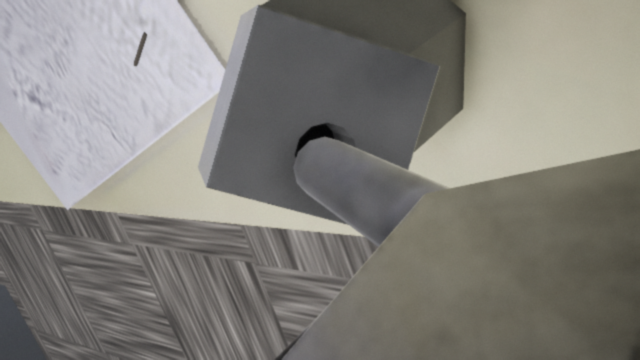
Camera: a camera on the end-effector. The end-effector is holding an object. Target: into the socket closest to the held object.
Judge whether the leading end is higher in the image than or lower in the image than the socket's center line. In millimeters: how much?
0.5 mm higher

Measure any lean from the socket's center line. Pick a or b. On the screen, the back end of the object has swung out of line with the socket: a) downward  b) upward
a

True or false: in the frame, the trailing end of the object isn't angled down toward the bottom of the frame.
False
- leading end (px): [321, 166]
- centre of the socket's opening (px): [326, 154]
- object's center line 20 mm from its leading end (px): [357, 186]
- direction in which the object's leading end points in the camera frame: [-0.28, -0.18, 0.94]

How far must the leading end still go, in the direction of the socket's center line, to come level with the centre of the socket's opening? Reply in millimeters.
Can't tell exactly from nearly end-on: about 17 to 34 mm. A look from the side would settle it.
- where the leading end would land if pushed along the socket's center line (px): [299, 153]
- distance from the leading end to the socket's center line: 5.9 mm
